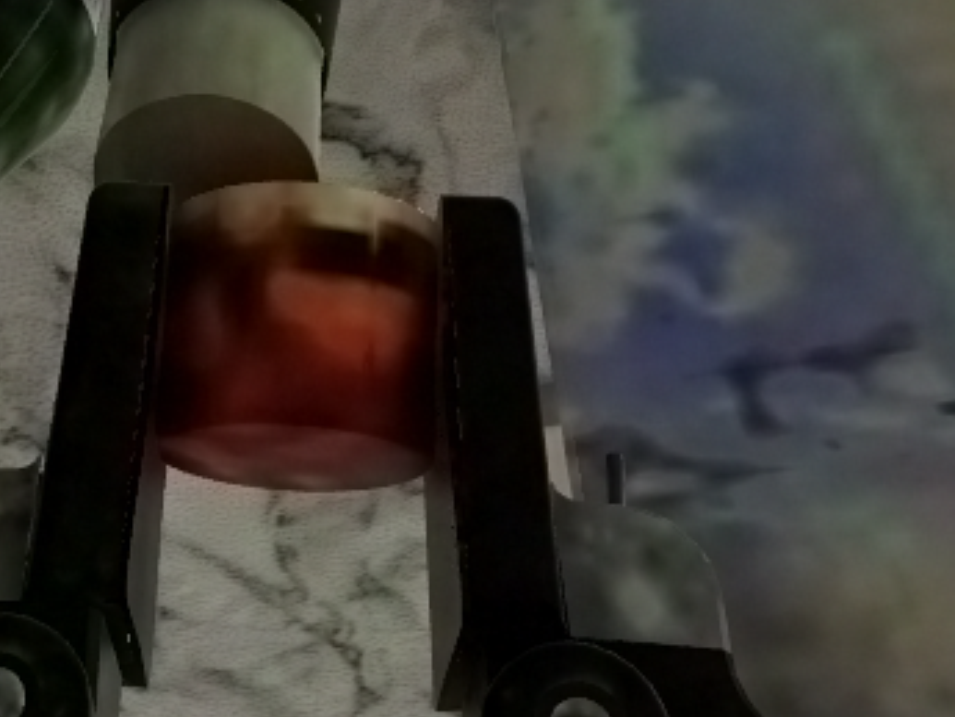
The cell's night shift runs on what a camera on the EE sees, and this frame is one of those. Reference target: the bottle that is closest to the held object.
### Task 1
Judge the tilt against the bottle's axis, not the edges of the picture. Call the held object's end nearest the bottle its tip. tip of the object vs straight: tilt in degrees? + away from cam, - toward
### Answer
-24°
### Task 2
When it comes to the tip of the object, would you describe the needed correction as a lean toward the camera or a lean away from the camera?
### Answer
Away
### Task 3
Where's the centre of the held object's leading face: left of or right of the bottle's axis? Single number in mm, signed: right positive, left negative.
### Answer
9.2
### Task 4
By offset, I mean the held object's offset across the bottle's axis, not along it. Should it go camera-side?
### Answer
No.
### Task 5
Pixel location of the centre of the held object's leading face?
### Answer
[302, 238]
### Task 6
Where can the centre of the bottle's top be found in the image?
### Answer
[205, 183]
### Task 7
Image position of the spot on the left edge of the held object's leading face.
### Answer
[161, 229]
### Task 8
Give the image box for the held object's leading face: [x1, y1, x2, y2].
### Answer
[161, 180, 444, 288]
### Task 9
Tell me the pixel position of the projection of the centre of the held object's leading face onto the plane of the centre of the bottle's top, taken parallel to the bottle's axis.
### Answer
[304, 180]
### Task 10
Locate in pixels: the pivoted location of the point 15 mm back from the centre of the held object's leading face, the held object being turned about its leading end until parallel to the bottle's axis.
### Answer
[298, 367]
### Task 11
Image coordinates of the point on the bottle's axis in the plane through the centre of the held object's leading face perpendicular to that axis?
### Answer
[199, 241]
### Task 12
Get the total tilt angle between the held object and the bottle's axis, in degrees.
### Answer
24°
